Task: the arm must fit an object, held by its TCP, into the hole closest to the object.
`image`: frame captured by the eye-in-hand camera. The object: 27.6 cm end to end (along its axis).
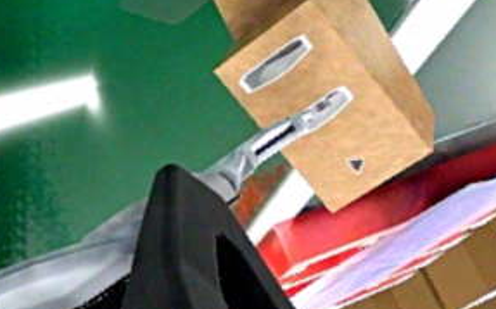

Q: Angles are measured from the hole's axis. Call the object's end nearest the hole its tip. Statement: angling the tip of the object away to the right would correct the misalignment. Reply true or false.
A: false

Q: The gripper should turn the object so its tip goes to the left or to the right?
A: So the tip goes to the left.

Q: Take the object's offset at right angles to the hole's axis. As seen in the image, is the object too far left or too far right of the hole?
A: Too far left

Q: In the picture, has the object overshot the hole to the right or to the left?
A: It has overshot to the left.

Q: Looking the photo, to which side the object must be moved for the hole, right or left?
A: Right

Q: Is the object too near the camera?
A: Yes

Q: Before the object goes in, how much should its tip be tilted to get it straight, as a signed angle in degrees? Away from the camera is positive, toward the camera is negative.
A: -12°
